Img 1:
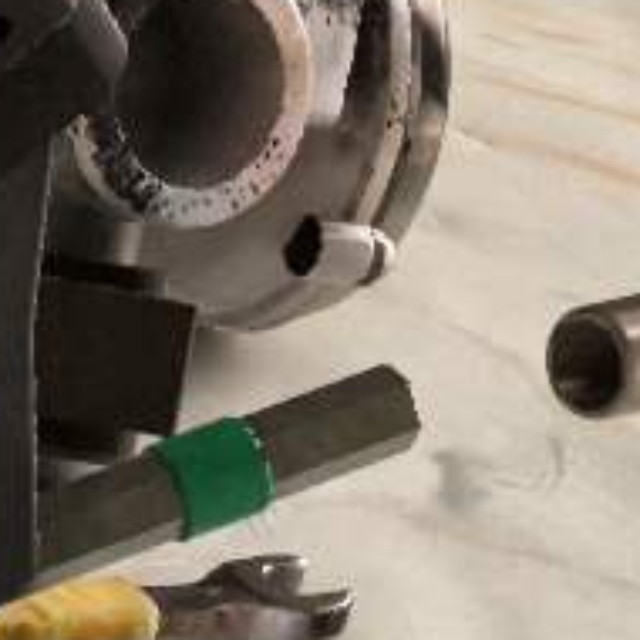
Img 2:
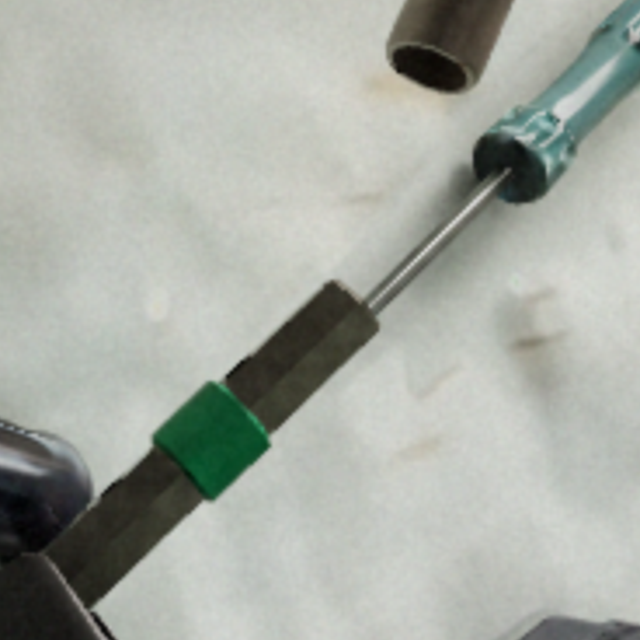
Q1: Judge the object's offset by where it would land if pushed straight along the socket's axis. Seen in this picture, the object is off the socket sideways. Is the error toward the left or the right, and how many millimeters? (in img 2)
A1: Toward the right, 3.1 mm

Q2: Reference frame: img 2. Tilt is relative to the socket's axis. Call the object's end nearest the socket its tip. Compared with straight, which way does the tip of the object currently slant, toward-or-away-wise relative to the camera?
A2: Toward the camera

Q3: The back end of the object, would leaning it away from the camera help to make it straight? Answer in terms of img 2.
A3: No

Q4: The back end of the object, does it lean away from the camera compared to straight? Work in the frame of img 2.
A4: Yes

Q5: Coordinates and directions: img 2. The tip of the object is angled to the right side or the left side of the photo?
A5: It is angled to the right side.

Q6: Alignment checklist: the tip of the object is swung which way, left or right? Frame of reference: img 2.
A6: right
